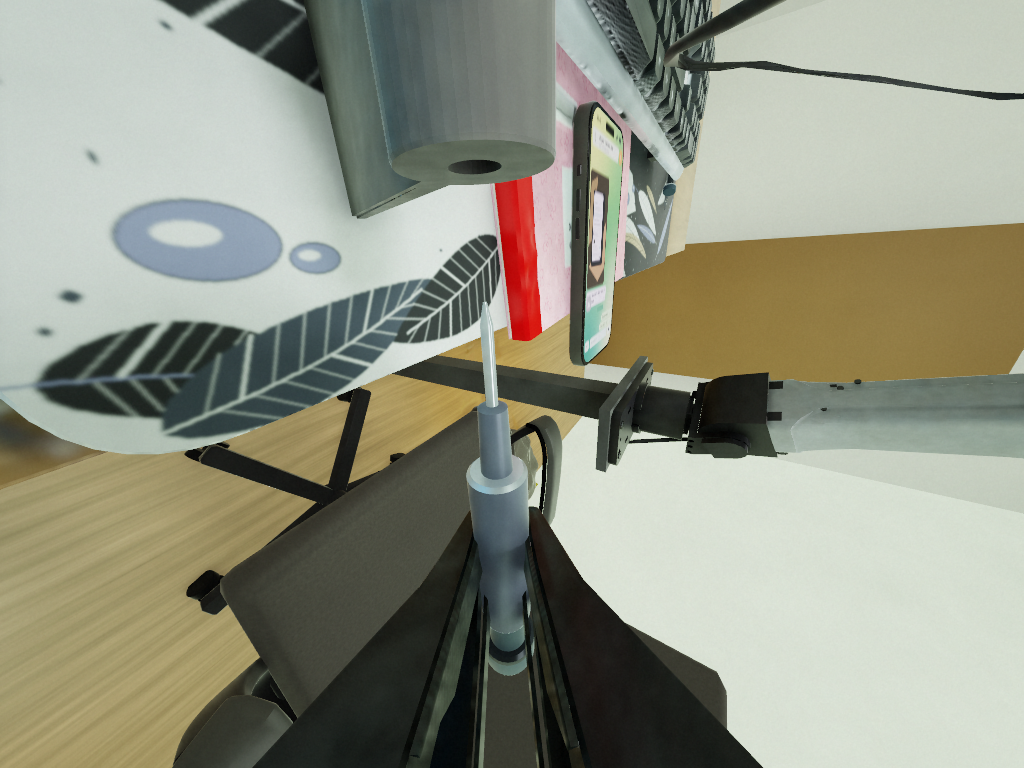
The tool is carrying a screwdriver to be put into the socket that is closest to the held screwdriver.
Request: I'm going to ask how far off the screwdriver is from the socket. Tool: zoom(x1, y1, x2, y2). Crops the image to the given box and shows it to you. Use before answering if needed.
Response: zoom(310, 80, 680, 450)
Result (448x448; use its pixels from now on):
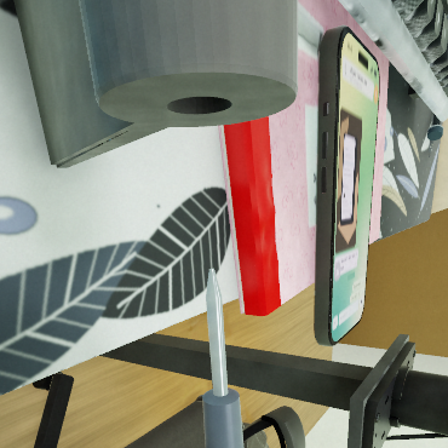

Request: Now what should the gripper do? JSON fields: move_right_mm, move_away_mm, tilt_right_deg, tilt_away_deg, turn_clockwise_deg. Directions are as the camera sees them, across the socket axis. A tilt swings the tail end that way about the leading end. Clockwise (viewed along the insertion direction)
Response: {"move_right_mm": 0.2, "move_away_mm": -1.7, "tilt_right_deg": 1, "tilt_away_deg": -2, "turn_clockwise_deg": 0}
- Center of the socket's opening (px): (199, 106)
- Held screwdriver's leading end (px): (211, 268)
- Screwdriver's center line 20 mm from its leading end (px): (220, 392)
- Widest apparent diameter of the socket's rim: 65 px
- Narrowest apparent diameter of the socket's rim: 18 px
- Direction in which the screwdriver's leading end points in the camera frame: [-0.04, -0.91, -0.41]
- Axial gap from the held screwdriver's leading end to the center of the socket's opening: 19.1 mm
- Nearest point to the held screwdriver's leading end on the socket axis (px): (213, 270)
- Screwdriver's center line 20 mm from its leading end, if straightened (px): (222, 394)
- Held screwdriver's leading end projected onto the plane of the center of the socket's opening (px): (197, 109)
